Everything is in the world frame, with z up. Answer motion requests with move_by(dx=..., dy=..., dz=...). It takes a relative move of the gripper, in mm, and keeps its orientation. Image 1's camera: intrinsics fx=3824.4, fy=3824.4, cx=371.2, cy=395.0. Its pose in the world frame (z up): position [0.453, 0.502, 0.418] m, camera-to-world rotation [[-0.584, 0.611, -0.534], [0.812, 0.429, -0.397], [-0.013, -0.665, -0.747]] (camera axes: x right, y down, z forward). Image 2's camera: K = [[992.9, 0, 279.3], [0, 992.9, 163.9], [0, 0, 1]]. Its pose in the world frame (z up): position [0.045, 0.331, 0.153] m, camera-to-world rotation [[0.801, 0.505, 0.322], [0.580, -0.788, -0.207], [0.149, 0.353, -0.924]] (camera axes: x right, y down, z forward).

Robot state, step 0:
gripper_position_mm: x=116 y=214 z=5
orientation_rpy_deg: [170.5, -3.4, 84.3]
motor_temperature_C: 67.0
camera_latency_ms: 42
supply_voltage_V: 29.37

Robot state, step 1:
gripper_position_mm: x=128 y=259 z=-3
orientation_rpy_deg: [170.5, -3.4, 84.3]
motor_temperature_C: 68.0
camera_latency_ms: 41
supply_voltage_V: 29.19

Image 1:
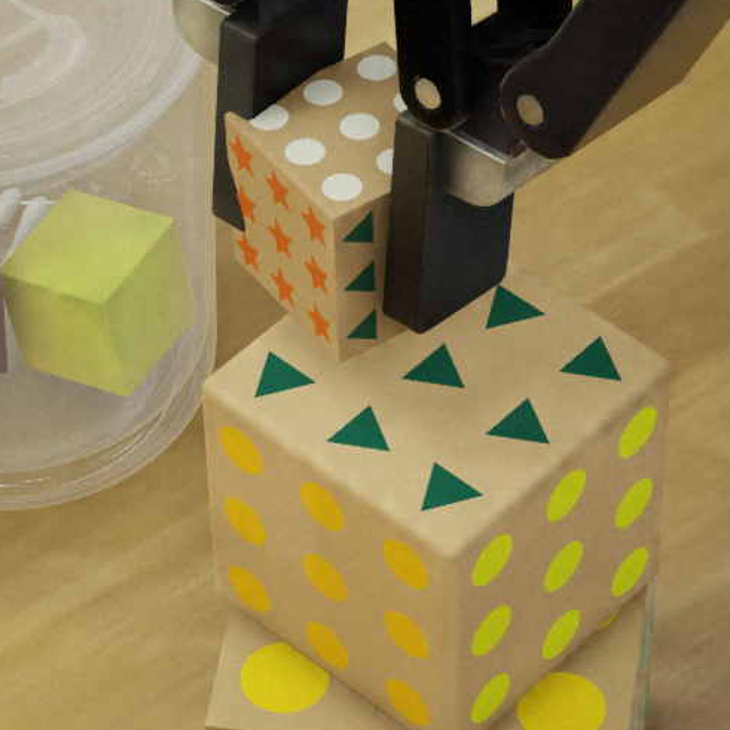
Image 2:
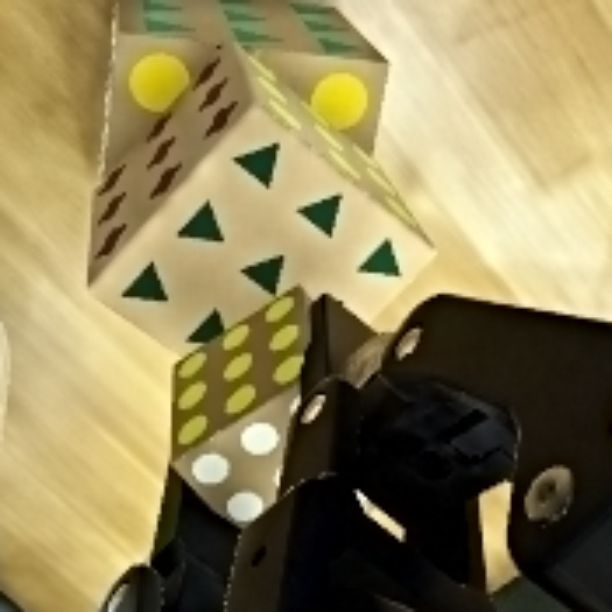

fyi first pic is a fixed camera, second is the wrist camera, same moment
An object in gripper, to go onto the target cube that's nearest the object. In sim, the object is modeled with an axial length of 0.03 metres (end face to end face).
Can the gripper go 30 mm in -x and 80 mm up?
move_by(dx=-30, dy=0, dz=80)

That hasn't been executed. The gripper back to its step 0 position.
move_by(dx=-12, dy=-45, dz=8)

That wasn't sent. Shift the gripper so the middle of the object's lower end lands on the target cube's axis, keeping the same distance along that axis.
move_by(dx=-6, dy=9, dz=0)
